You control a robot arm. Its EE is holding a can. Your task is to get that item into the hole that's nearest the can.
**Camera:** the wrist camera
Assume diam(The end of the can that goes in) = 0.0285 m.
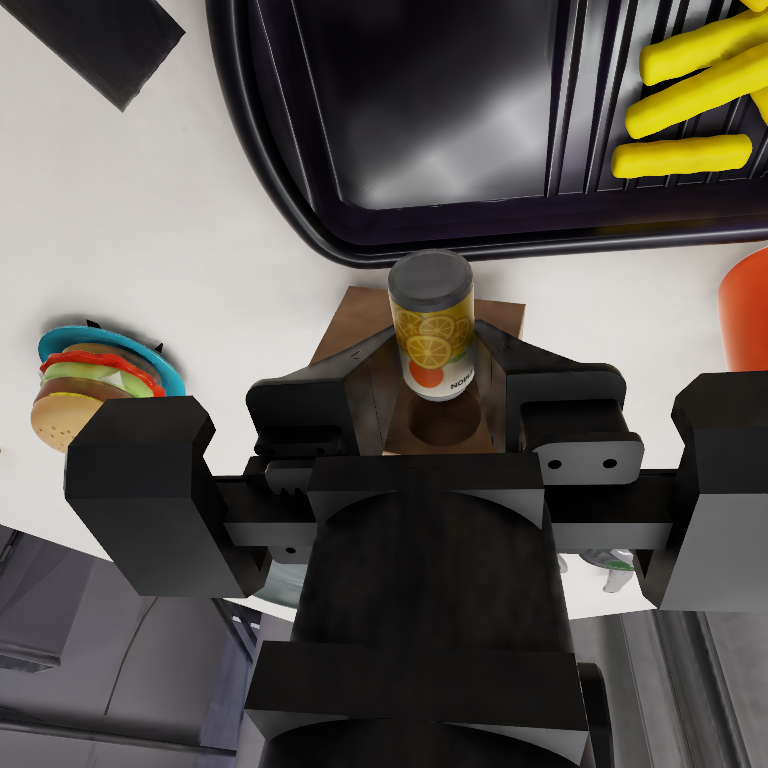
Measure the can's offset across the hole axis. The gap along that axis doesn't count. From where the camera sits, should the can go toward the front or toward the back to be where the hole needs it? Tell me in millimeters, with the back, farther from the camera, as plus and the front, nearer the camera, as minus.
+4 mm
